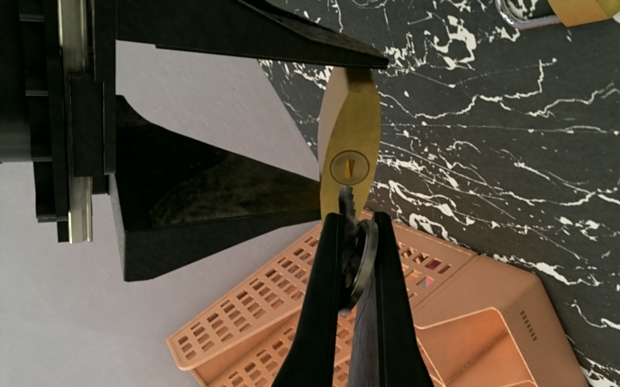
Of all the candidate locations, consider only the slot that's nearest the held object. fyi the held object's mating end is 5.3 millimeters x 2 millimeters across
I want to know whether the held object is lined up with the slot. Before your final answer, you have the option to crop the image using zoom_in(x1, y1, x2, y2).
zoom_in(190, 20, 450, 280)
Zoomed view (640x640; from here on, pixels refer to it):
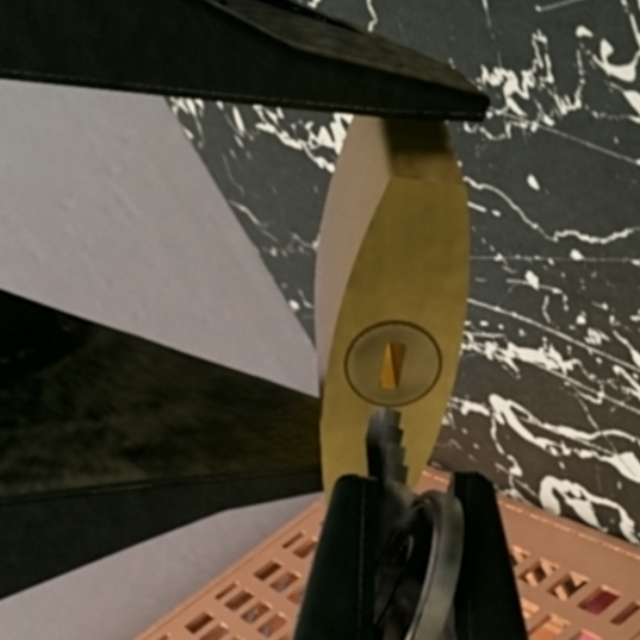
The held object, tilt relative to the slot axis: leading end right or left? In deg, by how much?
0°
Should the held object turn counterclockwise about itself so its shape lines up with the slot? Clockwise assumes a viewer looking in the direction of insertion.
yes
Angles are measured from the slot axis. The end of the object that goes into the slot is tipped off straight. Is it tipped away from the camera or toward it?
away
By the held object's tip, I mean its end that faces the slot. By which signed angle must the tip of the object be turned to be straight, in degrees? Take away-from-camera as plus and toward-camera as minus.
-3°
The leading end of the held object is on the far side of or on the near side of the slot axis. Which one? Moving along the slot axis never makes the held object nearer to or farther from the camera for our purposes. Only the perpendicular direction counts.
near side
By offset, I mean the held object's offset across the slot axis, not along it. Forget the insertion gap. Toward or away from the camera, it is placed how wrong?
Too much toward the camera
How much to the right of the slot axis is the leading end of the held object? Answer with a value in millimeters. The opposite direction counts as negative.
-2
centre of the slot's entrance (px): (393, 365)
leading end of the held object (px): (379, 418)
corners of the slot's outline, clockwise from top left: (387, 341), (407, 343), (398, 388), (379, 386)
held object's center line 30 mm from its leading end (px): (398, 589)
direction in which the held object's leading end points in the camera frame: [0.00, -0.46, 0.89]
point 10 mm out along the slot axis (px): (399, 406)
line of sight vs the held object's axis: 27°
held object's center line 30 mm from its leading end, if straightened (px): (402, 603)
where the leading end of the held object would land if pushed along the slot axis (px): (362, 290)
